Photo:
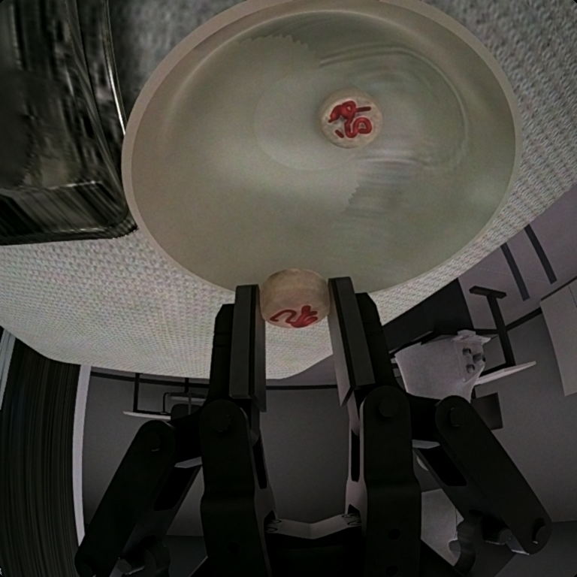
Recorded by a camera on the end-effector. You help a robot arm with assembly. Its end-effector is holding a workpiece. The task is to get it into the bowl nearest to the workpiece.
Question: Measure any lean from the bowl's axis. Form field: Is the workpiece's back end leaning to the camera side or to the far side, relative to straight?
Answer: The back end leans 7° to the camera side.

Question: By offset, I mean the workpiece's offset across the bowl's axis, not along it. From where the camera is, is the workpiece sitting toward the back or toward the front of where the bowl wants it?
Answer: back

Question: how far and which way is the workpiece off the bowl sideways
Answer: 17.2 mm left

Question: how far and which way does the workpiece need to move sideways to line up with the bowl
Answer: 17.2 mm right
